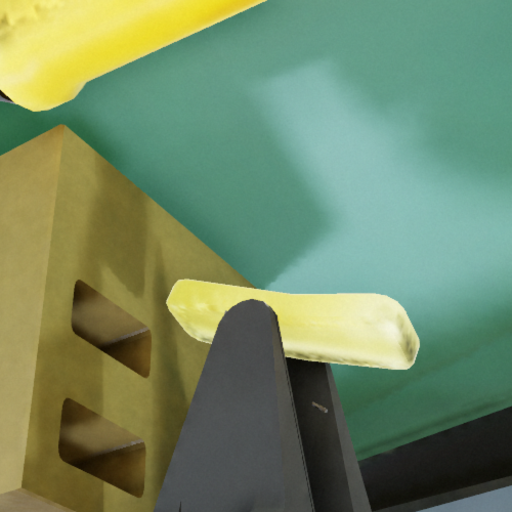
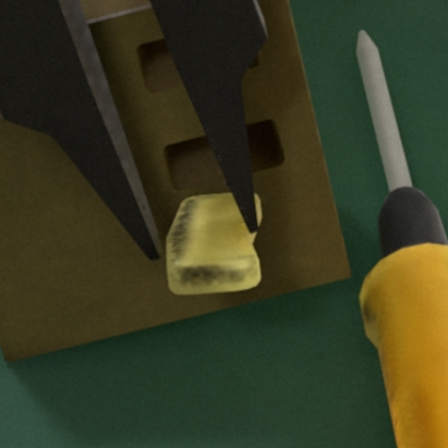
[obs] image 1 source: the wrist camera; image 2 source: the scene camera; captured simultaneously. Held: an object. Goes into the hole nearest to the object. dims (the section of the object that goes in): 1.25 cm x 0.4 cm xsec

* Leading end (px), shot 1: (180, 310)
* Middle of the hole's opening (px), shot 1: (113, 330)
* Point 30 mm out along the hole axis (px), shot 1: (291, 263)
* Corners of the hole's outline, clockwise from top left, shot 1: (75, 276), (152, 329), (149, 381), (69, 330)
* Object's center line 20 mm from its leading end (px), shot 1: (303, 325)
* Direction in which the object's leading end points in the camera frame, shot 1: [-0.83, -0.11, 0.54]
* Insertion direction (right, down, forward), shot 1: [-0.83, 0.29, 0.47]
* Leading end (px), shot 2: (221, 205)
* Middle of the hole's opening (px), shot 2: (224, 155)
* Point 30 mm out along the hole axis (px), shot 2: (256, 280)
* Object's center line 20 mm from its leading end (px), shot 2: (212, 246)
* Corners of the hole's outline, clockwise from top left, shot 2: (160, 146), (275, 117), (286, 164), (173, 192)
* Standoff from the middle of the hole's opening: 10.4 mm
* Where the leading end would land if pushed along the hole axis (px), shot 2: (210, 163)
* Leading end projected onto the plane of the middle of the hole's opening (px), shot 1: (123, 331)
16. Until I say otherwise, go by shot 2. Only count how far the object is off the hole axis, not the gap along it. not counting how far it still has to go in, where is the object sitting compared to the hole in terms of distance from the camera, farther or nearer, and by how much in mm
farther, 0.9 mm
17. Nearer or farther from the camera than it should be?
farther
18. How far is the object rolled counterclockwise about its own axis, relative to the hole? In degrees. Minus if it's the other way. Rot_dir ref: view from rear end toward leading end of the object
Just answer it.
-6
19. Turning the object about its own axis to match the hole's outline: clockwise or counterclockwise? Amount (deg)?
6 deg counterclockwise
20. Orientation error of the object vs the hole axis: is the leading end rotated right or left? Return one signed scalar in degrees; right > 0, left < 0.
+7
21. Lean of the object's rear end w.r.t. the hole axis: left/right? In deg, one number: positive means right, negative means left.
-7
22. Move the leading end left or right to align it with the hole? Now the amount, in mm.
2.2 mm right
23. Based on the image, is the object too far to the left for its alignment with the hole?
Yes
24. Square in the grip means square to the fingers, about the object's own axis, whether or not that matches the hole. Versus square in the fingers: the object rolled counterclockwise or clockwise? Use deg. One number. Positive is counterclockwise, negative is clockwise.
-11
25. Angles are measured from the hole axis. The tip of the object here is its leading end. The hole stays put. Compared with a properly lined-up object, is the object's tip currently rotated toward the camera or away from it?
The tip is rotated 22° away from the camera.
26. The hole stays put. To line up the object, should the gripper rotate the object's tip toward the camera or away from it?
Rotate the tip 22° toward the camera.
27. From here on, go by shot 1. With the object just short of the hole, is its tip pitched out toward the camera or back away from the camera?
Back away from the camera
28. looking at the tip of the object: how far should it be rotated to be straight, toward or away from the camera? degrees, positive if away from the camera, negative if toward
-9°
